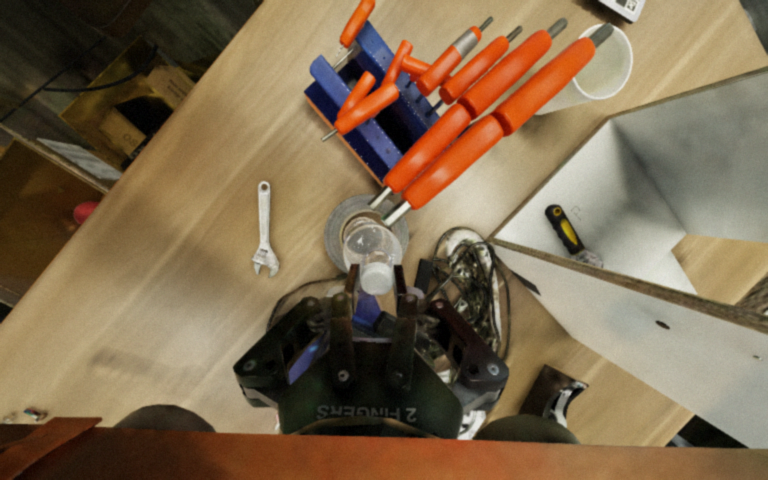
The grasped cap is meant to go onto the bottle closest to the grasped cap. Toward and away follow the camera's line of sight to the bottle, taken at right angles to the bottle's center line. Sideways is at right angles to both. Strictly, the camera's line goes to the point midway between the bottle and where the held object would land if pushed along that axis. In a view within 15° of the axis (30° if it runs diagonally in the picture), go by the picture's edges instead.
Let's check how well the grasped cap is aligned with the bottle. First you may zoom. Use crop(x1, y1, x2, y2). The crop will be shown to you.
crop(340, 210, 440, 310)
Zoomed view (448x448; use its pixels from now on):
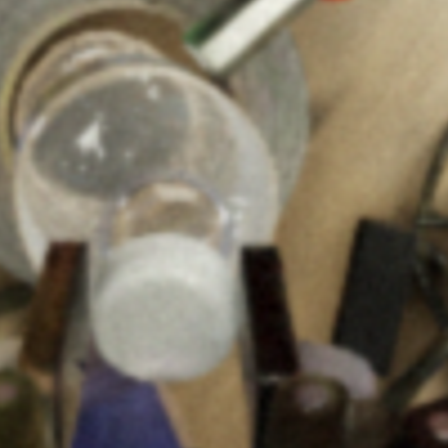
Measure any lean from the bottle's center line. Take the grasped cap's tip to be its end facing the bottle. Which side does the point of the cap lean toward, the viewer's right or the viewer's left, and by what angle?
The viewer's right, 16°
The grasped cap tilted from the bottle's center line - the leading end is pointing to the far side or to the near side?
Near side
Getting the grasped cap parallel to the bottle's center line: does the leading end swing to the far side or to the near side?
Far side
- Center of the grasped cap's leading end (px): (165, 291)
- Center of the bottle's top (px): (171, 241)
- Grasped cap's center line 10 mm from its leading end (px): (164, 329)
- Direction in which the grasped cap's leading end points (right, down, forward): [0.00, -0.56, 0.83]
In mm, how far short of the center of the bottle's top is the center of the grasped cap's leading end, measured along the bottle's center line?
Can't tell exactly at this size: roughly 9 to 34 mm. A closer look would settle it.
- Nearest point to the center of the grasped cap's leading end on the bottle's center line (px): (188, 279)
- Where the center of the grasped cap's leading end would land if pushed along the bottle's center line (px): (150, 252)
